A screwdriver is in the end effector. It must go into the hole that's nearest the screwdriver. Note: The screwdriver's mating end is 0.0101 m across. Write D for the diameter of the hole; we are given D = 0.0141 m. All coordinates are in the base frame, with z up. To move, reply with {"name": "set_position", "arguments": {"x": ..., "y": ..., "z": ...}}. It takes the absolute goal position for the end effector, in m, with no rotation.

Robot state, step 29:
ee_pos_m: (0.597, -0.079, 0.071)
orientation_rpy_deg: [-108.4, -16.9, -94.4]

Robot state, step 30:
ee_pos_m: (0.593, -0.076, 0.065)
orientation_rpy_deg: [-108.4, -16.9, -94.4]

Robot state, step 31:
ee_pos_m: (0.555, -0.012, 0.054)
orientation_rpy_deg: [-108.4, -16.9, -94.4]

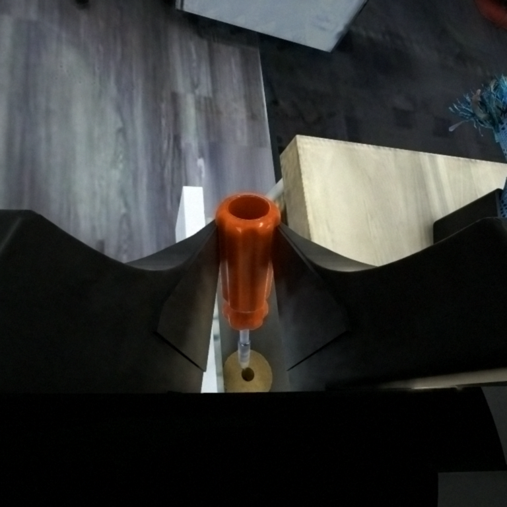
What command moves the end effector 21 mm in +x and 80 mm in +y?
{"name": "set_position", "arguments": {"x": 0.576, "y": 0.068, "z": 0.054}}

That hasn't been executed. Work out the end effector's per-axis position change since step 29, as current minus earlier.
(-0.042, 0.067, -0.017)
